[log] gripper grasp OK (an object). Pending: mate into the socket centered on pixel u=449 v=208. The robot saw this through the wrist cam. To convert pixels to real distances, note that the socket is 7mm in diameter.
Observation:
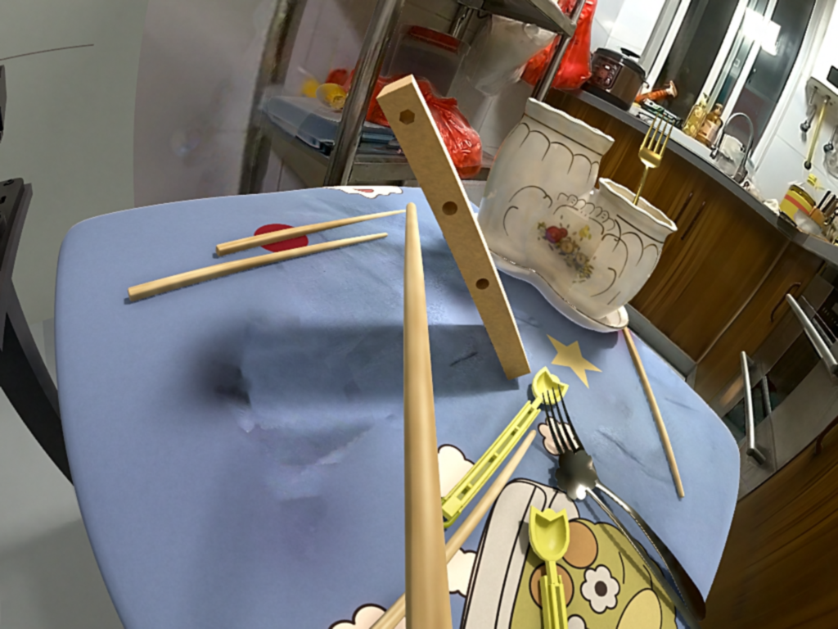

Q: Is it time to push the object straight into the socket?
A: No. Move the object 16.3 mm right and 10.3 mm to the far side. Then slide it straight in.
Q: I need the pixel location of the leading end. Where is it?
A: [410, 205]
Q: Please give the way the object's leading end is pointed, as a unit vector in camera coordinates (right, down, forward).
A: [-0.03, -0.64, 0.77]
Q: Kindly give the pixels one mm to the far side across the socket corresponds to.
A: 2.0
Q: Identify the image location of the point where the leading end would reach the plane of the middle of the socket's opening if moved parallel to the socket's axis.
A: [410, 191]
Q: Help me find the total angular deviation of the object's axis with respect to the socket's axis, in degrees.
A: 1°
